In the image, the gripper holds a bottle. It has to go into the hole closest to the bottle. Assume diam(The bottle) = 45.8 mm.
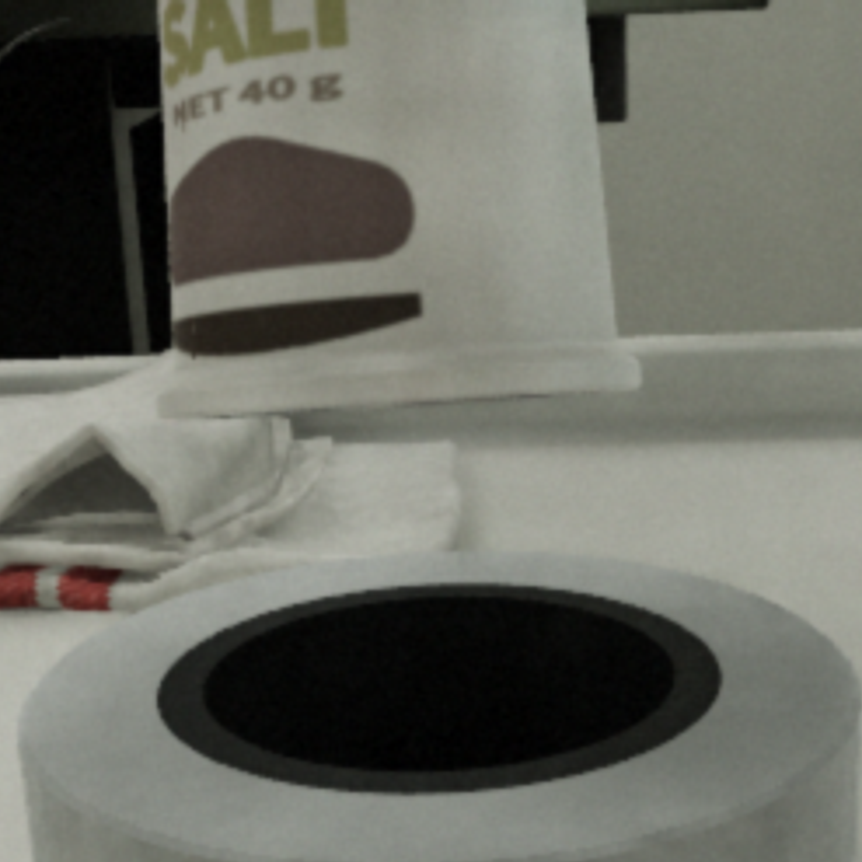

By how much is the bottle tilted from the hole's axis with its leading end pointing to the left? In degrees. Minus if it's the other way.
-1

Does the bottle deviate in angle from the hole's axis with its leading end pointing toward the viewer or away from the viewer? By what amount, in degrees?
13° toward

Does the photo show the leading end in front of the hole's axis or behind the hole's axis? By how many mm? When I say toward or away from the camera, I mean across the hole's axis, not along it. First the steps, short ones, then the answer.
Leading end at [399, 405], hole at [438, 672]
Gap along the axis ≈ 28.3 mm
Pushed straight in, it lands at [413, 682]
Its miss has a component of 8.2 px toward the viewer
Scale that way ≈ 3.66 px/mm
Offset = 8.2 / 3.66 = 2.2 mm
So: 2.2 mm in front

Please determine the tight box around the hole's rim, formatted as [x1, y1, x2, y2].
[203, 596, 675, 771]

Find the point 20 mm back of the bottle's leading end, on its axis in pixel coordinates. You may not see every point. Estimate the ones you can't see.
[384, 193]

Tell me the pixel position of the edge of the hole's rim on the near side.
[445, 771]
